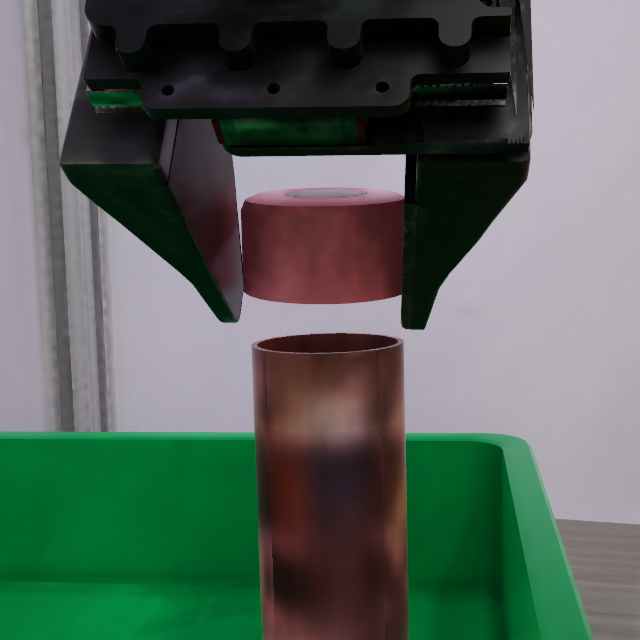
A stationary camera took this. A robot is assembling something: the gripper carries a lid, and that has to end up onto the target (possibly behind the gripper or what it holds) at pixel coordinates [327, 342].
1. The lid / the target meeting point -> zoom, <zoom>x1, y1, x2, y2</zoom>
<zoom>200, 160, 460, 420</zoom>
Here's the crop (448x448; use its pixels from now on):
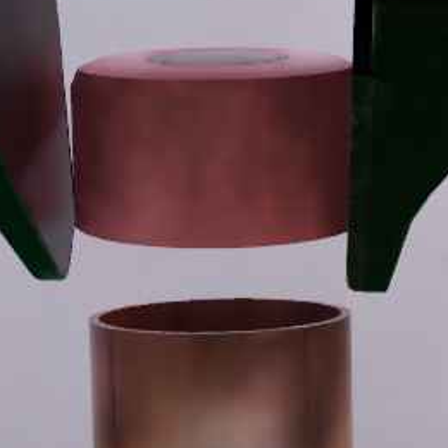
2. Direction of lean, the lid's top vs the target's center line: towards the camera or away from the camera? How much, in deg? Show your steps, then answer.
If it were straight, the lid would be seen about 85° from end-on
It's seen about 79° from end-on
Its top leans 85 - 79 = 6° towards the camera, so its leading end points away from the camera
Final answer: 6° towards
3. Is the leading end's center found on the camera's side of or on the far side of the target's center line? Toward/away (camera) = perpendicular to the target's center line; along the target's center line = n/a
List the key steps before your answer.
Leading end at (218, 219), target at (219, 314)
Gap along the axis ≈ 15.2 mm
Pushed straight on, it lands at (221, 317)
Its miss has a component of 3.0 px towards the camera
Scale that way ≈ 0.87 px/mm
Offset = 3.0 / 0.87 = 3.4 mm
Final answer: Camera's side
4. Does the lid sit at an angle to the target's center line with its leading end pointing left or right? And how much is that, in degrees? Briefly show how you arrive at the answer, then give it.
Leading end at (218, 219)
20 mm back along its center line: (216, 90)
If it were straight, that would be at (214, 89)
The difference has a component of 1.6 px right
At about 6.55 px/mm, that's 1.6 / 6.55 = 0.2 mm
Its top leans asin(0.2 / 20) = 1° that way, so its leading end points left
Final answer: 1° left
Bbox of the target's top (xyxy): [88, 297, 351, 334]
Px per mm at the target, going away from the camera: 0.9
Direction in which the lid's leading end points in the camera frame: [0.02, 0.98, 0.22]
